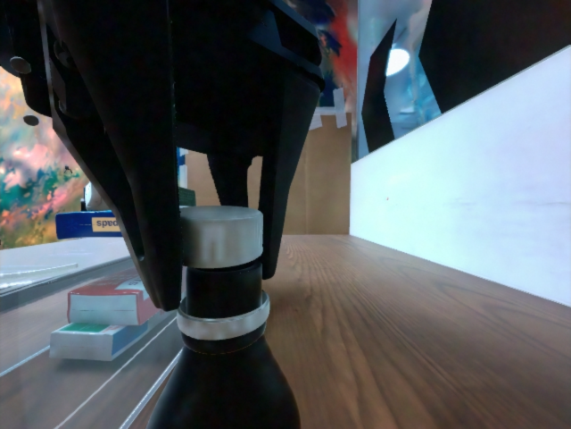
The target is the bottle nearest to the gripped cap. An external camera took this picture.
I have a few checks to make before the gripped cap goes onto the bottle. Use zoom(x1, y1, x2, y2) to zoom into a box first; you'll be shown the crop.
zoom(130, 150, 320, 340)
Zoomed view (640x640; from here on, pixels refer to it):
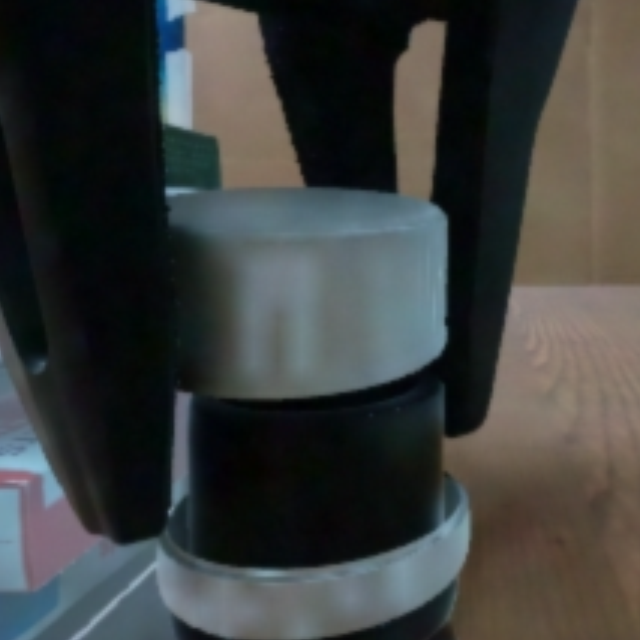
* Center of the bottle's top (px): [320, 383]
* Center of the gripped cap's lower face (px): [295, 339]
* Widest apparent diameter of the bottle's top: 257 px
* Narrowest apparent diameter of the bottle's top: 61 px
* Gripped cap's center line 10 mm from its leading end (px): [295, 242]
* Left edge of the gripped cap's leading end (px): [128, 346]
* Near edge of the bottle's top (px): [323, 419]
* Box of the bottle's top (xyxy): [187, 356, 444, 420]
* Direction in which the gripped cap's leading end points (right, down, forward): [-0.05, 0.99, 0.16]
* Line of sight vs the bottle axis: 76°
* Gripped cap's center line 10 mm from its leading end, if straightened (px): [294, 240]
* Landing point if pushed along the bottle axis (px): [295, 382]

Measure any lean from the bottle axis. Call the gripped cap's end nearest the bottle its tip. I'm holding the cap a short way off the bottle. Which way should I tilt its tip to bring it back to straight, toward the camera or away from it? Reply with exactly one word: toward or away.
toward

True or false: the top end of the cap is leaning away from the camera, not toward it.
False
